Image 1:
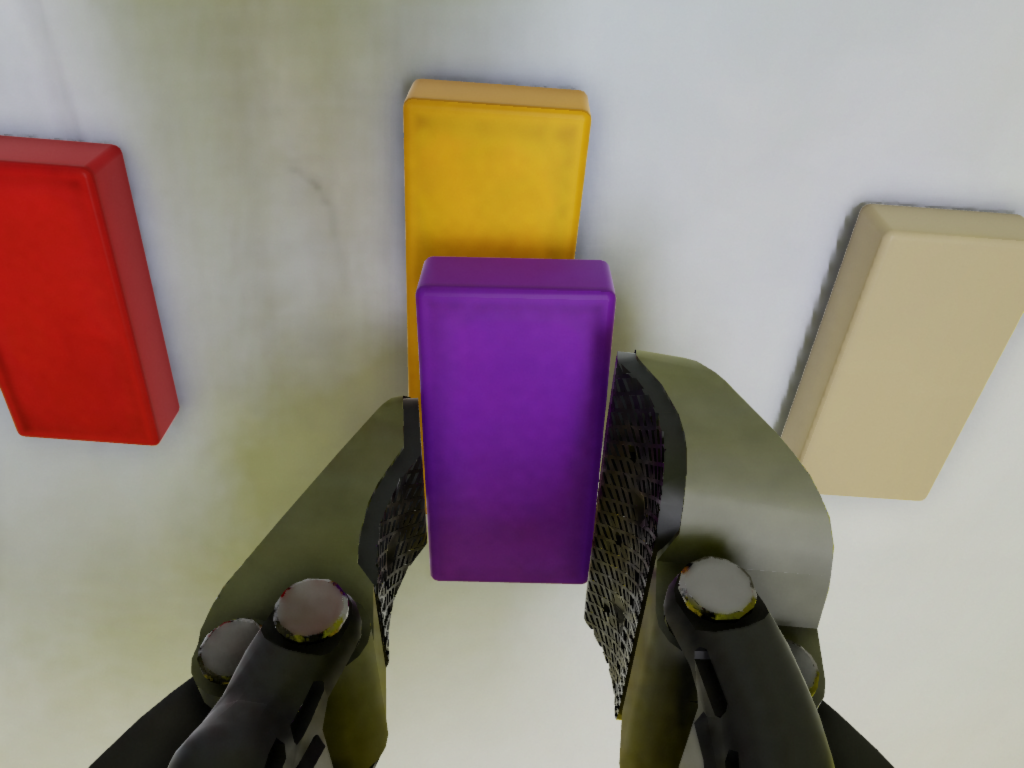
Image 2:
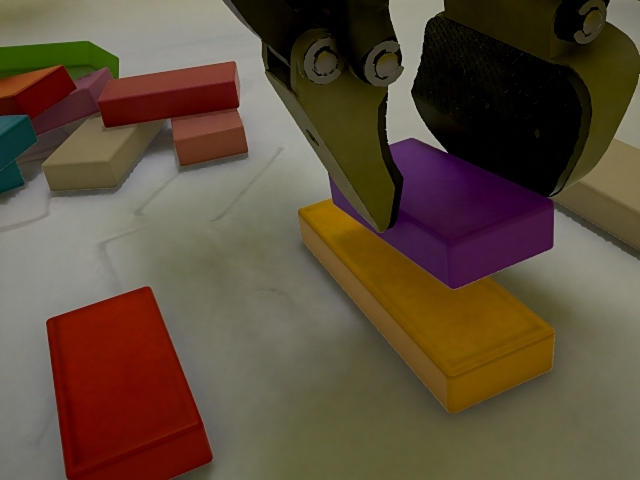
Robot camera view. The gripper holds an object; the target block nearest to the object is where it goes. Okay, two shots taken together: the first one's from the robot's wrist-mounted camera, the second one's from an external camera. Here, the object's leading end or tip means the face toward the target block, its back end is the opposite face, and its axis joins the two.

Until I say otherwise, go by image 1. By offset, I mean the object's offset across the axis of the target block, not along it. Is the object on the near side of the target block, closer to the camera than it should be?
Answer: No

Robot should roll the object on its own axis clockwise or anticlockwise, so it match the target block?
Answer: clockwise

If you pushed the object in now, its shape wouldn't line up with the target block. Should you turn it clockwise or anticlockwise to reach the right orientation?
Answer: Turn it clockwise.

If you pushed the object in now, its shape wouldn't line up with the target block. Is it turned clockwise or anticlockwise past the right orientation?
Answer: It's turned anticlockwise past it.

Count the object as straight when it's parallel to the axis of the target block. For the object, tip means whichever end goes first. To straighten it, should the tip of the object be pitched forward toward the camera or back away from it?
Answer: The tip should be pitched forward toward the camera.

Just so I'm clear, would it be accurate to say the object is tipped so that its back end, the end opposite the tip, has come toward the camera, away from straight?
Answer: Yes

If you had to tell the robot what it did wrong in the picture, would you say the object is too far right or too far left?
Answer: I'd say it's too far right.

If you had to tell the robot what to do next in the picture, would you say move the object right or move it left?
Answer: I'd say move it left.

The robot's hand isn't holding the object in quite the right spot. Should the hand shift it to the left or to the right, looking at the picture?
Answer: It should shift it to the left.
